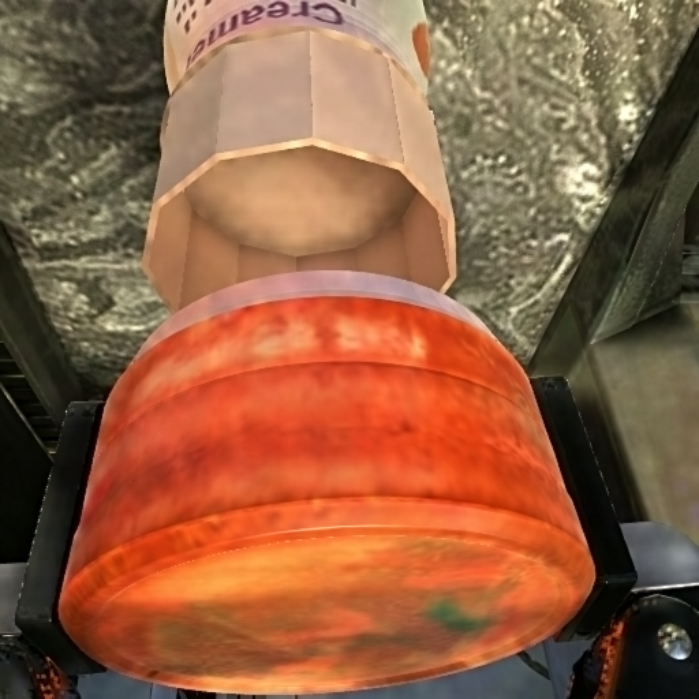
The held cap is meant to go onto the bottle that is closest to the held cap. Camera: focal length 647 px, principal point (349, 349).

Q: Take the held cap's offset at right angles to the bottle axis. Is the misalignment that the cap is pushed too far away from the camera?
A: No
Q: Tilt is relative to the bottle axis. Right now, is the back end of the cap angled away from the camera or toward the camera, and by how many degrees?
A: Toward the camera, 3.6 degrees
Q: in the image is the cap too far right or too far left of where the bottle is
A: too far right
